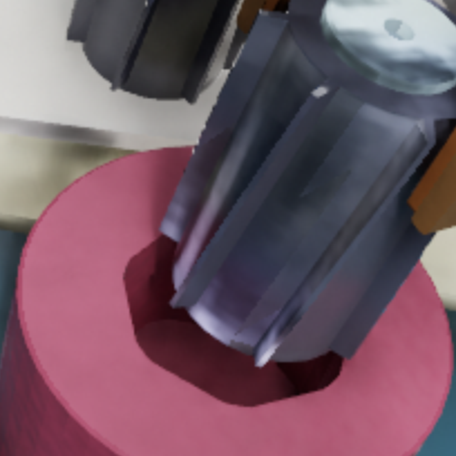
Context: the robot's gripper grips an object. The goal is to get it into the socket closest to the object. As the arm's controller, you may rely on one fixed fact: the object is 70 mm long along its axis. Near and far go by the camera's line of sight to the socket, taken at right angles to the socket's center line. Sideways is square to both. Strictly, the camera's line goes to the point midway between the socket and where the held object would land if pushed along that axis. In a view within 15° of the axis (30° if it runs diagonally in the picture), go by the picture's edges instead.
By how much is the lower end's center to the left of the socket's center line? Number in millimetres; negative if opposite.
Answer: -3
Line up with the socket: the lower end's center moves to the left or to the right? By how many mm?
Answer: Left, 3 mm
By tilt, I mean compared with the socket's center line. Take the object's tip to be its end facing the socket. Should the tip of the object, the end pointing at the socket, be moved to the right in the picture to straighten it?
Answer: Yes
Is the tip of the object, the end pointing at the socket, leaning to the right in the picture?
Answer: No
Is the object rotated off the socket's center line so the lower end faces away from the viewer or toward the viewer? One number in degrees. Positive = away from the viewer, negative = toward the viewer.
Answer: -6
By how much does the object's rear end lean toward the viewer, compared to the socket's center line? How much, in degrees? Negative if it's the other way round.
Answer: -6
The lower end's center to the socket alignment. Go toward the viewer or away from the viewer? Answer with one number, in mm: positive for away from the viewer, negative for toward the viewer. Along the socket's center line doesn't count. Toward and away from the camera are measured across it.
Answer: -5
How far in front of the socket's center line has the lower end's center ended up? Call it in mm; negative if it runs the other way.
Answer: -5
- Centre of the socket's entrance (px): (239, 307)
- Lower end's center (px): (261, 288)
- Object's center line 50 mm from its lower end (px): (354, 113)
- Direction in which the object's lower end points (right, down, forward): [-0.28, 0.63, 0.72]
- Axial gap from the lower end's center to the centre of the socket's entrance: 3 mm
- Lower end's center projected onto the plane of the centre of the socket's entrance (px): (258, 296)
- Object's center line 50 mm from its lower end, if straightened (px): (330, 121)
